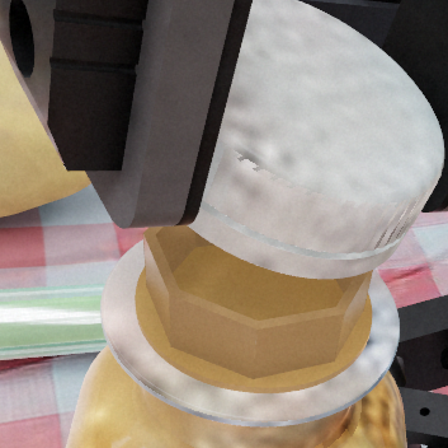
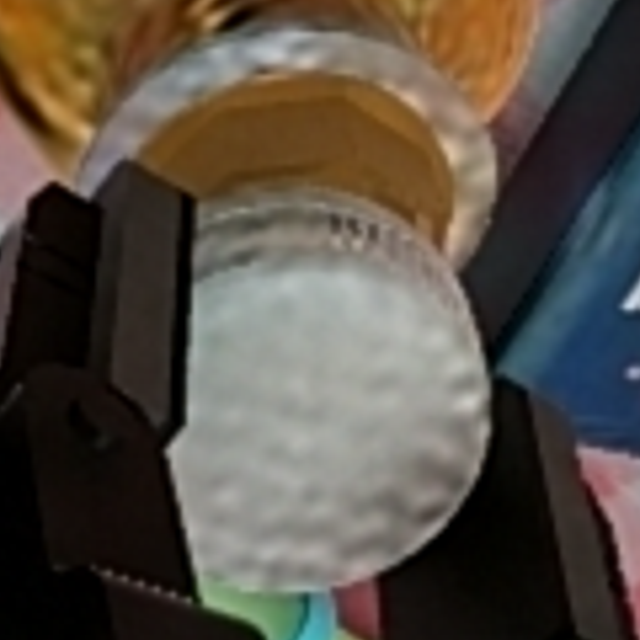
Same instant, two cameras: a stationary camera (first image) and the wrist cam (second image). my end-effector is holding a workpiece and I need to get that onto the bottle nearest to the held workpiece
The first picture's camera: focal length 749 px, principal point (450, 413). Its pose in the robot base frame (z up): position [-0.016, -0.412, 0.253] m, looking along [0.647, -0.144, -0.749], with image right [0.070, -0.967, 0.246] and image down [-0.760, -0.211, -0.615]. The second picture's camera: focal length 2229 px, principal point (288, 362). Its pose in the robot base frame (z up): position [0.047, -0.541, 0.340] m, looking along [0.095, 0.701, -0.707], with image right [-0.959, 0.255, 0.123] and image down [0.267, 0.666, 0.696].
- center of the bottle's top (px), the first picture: (262, 248)
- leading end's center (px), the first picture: (278, 171)
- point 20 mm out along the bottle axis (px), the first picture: (273, 112)
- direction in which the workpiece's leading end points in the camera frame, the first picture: [-0.48, 0.52, 0.70]
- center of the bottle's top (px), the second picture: (300, 279)
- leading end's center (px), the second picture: (280, 359)
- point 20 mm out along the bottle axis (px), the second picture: (329, 430)
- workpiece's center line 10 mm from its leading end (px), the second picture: (289, 415)
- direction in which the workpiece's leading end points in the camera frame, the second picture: [-0.08, -0.50, 0.87]
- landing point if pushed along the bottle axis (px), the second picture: (267, 283)
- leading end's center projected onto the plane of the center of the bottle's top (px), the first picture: (272, 235)
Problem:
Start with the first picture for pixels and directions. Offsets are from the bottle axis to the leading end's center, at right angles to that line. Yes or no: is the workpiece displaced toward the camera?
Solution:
No
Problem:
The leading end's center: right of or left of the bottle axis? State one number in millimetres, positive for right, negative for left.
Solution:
1.2
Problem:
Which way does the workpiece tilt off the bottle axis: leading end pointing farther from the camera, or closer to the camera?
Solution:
farther
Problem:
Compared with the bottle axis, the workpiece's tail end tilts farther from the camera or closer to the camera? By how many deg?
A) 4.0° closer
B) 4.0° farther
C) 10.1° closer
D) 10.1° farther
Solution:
A
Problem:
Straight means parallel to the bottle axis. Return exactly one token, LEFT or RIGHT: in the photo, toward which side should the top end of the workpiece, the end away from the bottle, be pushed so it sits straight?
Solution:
LEFT
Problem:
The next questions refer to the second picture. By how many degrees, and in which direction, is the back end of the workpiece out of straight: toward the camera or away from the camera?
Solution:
14.9°, toward the camera
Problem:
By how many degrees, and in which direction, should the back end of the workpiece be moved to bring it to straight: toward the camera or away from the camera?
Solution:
14.9°, away from the camera
